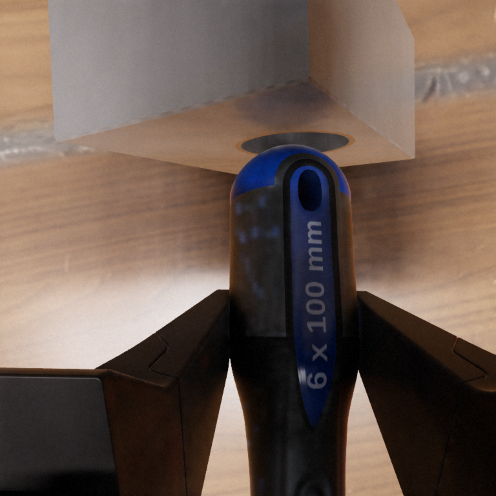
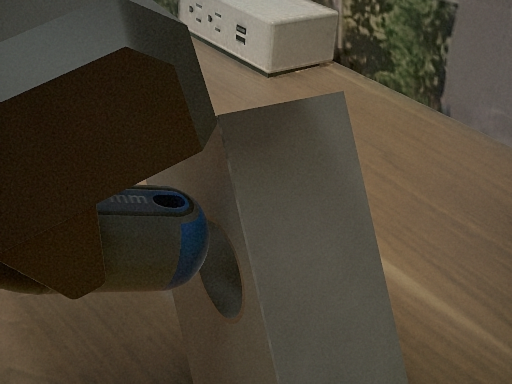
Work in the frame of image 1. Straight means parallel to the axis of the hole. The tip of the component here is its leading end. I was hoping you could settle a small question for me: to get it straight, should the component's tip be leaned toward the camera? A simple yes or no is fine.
Yes
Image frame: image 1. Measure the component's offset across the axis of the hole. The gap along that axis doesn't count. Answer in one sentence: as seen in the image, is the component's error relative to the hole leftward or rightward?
Its error is leftward.
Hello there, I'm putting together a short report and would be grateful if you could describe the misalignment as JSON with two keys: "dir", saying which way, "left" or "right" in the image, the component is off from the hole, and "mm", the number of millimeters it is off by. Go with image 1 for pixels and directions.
{"dir": "left", "mm": 1.9}
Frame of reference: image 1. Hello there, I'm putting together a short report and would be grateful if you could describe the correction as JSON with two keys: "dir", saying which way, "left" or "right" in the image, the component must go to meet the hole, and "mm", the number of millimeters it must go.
{"dir": "right", "mm": 1.9}
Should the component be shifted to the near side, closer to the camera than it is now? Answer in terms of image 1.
No
